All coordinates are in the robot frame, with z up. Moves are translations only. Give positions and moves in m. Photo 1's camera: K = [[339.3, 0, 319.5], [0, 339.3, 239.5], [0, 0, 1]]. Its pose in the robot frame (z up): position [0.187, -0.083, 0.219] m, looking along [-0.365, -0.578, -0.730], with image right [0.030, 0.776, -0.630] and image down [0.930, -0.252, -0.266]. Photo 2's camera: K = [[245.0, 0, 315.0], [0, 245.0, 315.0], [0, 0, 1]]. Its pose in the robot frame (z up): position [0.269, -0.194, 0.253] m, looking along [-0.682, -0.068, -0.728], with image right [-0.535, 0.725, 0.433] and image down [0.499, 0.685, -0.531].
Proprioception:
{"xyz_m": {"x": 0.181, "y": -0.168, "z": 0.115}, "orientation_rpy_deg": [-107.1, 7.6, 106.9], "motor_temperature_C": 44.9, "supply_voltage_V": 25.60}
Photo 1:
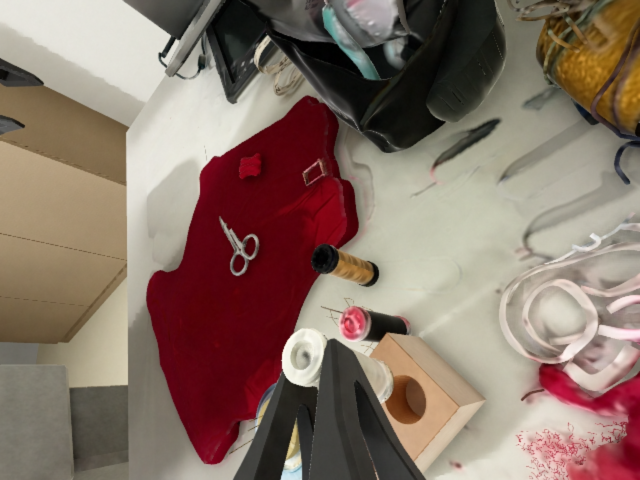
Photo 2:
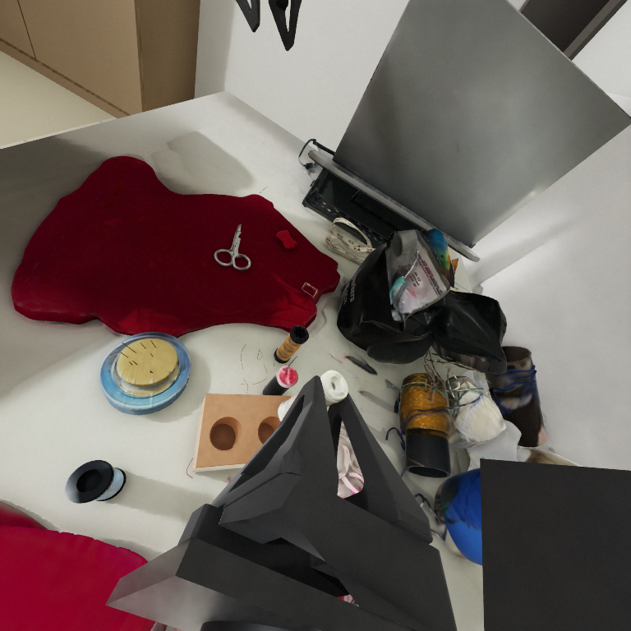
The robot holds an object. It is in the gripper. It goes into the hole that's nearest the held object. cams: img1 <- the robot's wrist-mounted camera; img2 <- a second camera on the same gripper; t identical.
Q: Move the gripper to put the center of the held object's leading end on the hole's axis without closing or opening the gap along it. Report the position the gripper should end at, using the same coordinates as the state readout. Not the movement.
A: {"x": 0.190, "y": -0.167, "z": 0.115}
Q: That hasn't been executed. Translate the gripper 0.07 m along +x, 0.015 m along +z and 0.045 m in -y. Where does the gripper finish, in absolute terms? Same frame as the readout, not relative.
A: {"x": 0.251, "y": -0.213, "z": 0.130}
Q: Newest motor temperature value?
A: 44.9 C
